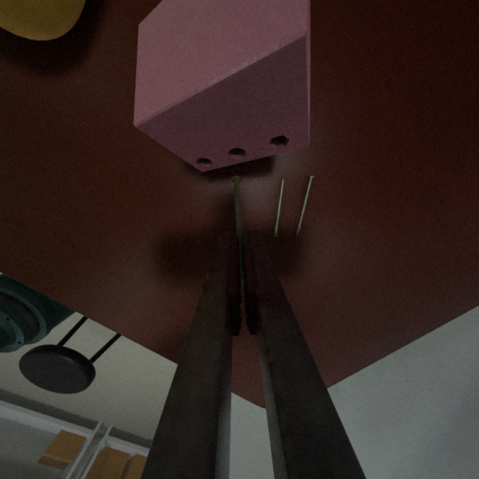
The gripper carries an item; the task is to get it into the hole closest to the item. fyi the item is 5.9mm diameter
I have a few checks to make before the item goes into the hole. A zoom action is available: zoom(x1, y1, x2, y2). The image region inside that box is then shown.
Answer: zoom(170, 120, 280, 230)
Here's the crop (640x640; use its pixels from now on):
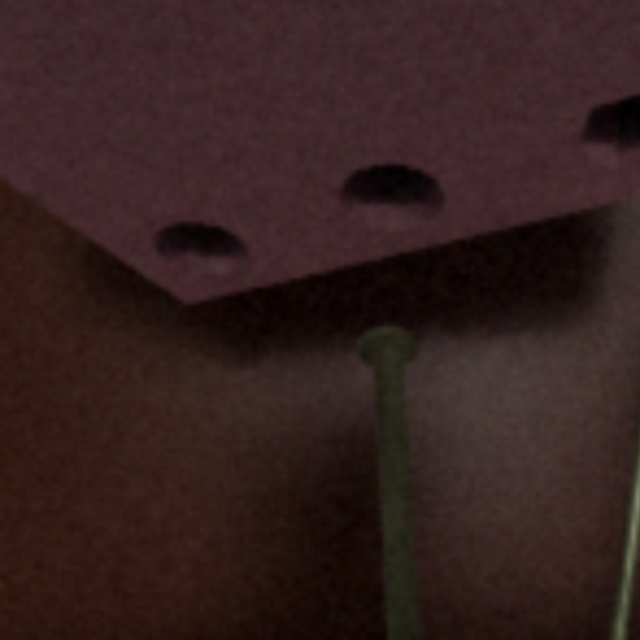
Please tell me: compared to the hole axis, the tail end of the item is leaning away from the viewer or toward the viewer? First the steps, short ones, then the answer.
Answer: If it were straight, the item would be seen about 66° from end-on
It's seen about 56° from end-on
Its tail end leans 66 - 56 = 10° toward the viewer, so its leading end points away from the viewer
Answer: toward
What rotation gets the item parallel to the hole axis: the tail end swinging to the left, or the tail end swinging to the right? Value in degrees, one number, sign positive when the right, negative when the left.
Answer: -4
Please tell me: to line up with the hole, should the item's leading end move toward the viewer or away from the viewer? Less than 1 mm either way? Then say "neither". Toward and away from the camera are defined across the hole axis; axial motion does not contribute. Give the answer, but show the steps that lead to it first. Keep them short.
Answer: Leading end at (388, 343), hole at (392, 198)
Gap along the axis ≈ 12.3 mm
Pushed straight in, it lands at (391, 222)
Its miss has a component of 24.2 px away from the viewer
Scale that way ≈ 6.06 px/mm
Offset = 24.2 / 6.06 = 4.0 mm
Answer: toward
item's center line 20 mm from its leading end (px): (398, 532)
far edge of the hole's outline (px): (391, 229)
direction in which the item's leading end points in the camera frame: [-0.05, -0.98, 0.20]
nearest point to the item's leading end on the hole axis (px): (388, 325)
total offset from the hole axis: 4.0 mm
